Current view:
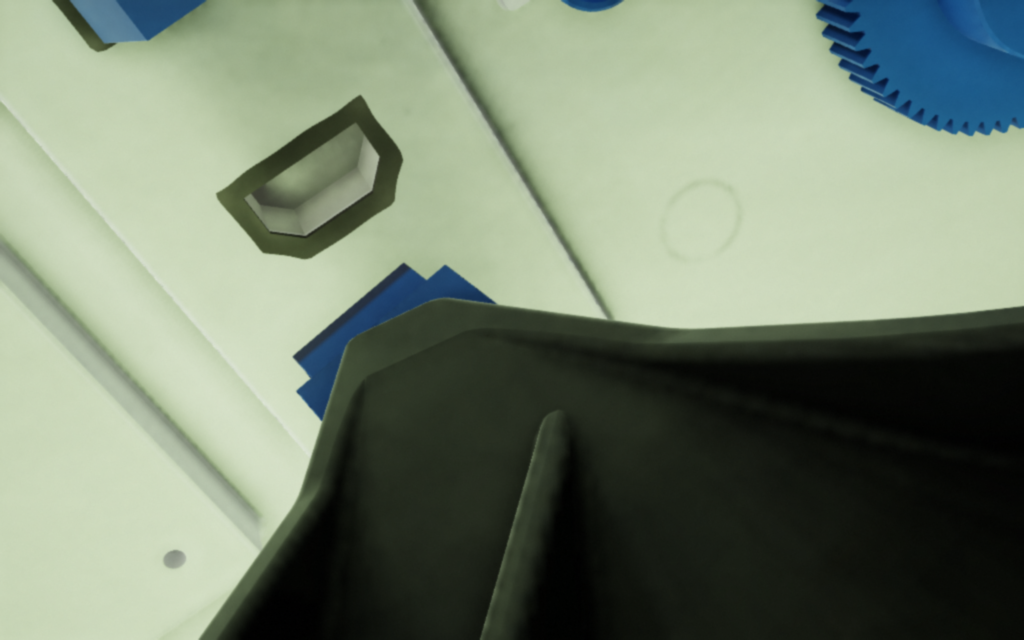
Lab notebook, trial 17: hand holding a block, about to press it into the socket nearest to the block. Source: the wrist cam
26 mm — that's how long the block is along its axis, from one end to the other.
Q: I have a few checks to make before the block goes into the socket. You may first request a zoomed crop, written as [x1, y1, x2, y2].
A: [140, 70, 600, 530]
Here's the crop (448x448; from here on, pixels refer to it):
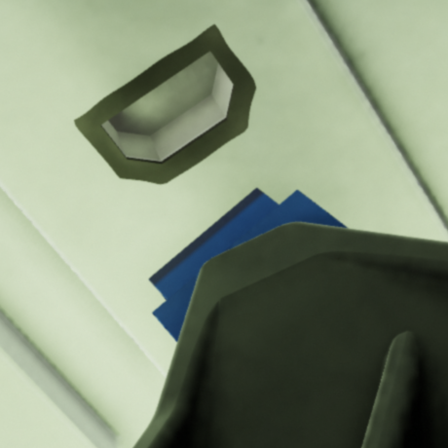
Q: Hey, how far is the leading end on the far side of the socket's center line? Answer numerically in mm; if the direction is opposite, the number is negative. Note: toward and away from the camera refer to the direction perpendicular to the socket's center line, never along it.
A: +6.2
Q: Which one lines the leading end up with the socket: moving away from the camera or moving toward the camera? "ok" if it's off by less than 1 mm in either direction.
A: Toward
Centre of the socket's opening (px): (175, 115)
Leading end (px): (221, 255)
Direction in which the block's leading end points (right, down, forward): [-0.46, -0.34, 0.82]
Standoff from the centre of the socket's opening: 31.8 mm
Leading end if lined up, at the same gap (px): (220, 204)
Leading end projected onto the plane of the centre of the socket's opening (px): (177, 159)
